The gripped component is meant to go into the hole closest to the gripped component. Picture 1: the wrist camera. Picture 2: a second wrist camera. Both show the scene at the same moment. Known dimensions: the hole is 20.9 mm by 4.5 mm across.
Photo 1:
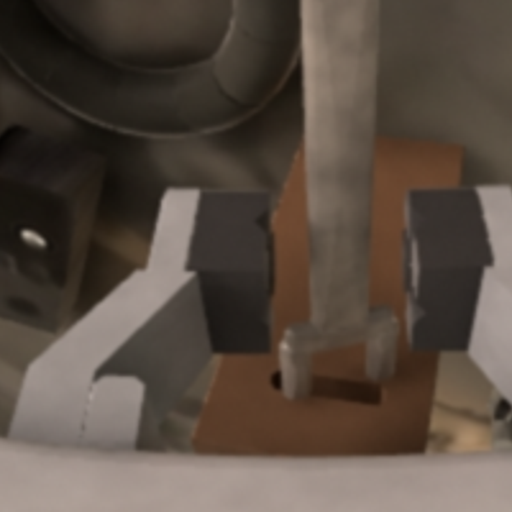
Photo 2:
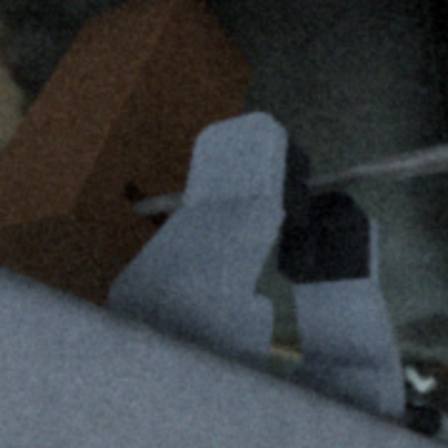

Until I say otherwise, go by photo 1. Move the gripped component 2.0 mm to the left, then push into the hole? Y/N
No. Twist the gripped component 27° clockwise, as seen from its tail end. Then make that move, and push it straight in.

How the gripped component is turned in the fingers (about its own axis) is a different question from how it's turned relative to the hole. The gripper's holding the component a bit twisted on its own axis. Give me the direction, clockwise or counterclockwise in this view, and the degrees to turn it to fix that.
Clockwise, 15°

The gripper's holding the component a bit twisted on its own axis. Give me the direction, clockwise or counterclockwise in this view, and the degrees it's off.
Counterclockwise, 15°
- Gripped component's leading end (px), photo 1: (339, 385)
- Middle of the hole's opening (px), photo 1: (328, 387)
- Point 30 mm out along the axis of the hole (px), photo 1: (324, 278)
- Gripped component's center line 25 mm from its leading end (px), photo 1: (339, 295)
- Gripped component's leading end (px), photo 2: (158, 214)
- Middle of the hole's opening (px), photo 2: (151, 211)
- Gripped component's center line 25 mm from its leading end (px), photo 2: (244, 197)
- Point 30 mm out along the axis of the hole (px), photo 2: (254, 190)
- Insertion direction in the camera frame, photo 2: [-0.84, 0.19, 0.51]
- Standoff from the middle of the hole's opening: 0.7 mm
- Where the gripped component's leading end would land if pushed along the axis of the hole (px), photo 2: (156, 214)
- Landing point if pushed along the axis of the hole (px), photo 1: (339, 387)

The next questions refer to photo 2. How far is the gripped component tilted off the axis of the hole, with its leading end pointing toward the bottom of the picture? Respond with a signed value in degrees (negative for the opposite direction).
0
